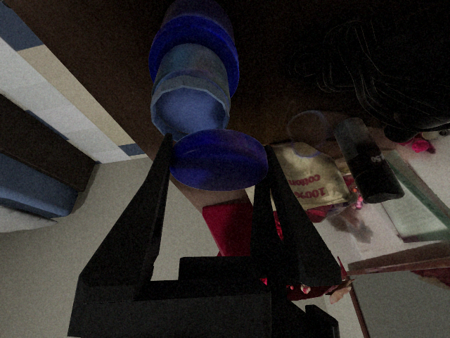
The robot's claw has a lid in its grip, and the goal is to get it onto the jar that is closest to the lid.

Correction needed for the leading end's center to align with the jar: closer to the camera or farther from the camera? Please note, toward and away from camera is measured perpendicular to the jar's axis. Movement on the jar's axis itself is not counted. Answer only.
closer
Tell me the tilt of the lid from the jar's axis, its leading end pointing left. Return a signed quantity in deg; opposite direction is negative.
-1
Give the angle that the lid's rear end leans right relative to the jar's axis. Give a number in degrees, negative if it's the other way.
-1
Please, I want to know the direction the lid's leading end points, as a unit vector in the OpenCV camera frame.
[-0.02, -0.88, 0.47]
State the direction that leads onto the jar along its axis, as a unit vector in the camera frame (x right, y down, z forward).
[-0.04, -0.85, 0.52]
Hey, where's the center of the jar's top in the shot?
(190, 120)
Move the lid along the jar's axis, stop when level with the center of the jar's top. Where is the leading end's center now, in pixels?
(217, 125)
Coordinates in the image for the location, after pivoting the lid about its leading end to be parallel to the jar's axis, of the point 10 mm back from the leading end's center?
(219, 170)
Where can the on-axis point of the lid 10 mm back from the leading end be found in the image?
(218, 170)
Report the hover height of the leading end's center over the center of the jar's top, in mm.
28.1 mm
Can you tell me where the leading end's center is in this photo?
(218, 156)
